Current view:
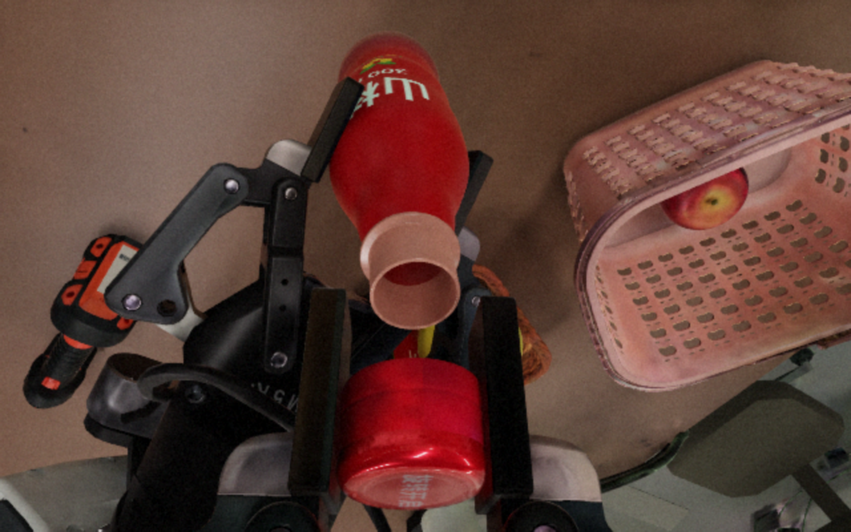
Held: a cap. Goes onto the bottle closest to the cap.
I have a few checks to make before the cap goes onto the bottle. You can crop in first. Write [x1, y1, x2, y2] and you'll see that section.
[200, 172, 560, 532]
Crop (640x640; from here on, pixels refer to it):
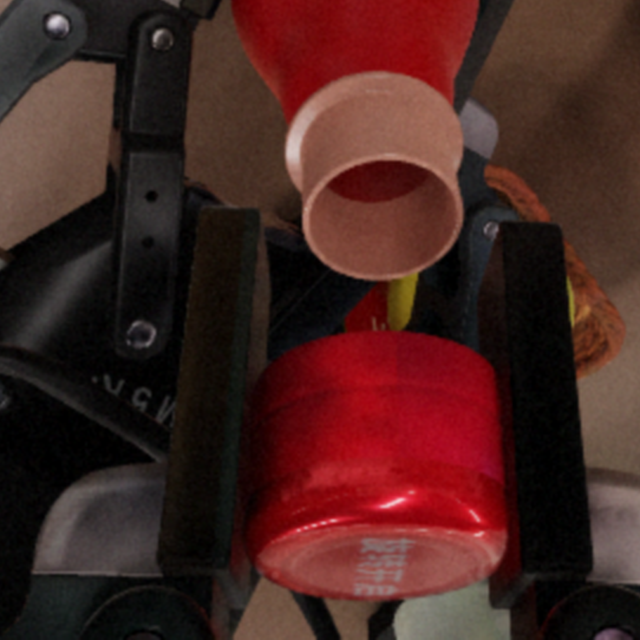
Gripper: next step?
Swing the cap's tail end 4° right and 14° towards the camera, pivoting on its leading end. Shift the cap 3 mm right and 4 mm away from the camera. Then slide it straight on.
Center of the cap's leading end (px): [378, 392]
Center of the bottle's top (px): [383, 221]
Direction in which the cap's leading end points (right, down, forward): [-0.03, -0.77, 0.64]
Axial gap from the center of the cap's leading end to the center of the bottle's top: 35 mm
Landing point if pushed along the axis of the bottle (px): [363, 200]
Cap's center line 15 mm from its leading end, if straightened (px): [387, 508]
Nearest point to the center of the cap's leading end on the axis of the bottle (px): [403, 414]
